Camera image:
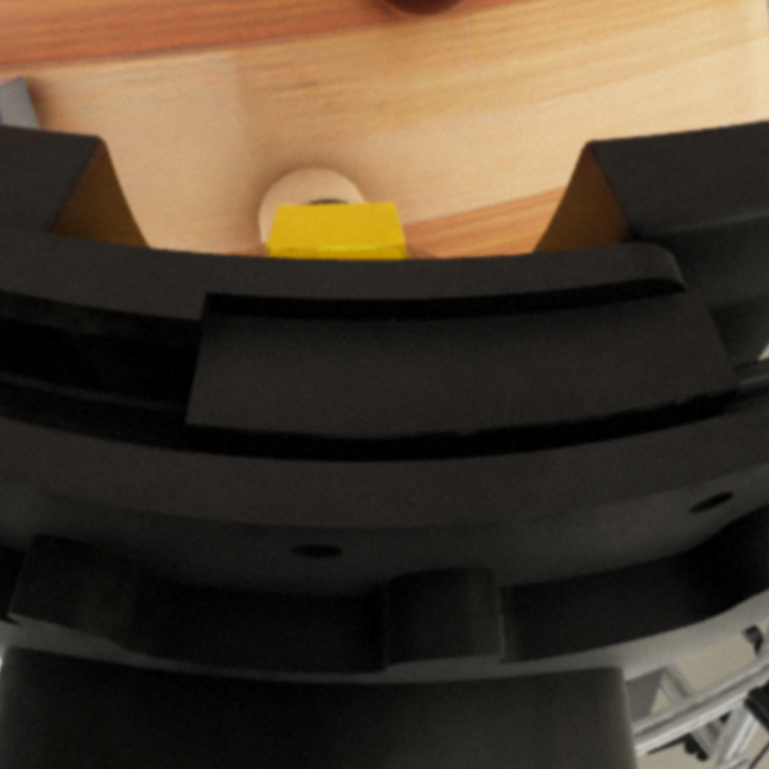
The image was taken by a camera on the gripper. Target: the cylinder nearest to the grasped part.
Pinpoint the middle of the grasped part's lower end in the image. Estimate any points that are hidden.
(337, 258)
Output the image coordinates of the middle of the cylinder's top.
(326, 254)
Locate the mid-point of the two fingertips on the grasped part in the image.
(333, 259)
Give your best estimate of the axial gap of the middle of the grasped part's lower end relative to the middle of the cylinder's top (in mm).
2.6 mm
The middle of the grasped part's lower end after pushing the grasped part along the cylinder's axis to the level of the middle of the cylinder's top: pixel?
(335, 254)
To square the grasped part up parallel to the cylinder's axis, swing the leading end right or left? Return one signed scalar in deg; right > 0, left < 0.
-8.4
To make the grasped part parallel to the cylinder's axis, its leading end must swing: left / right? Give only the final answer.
Left
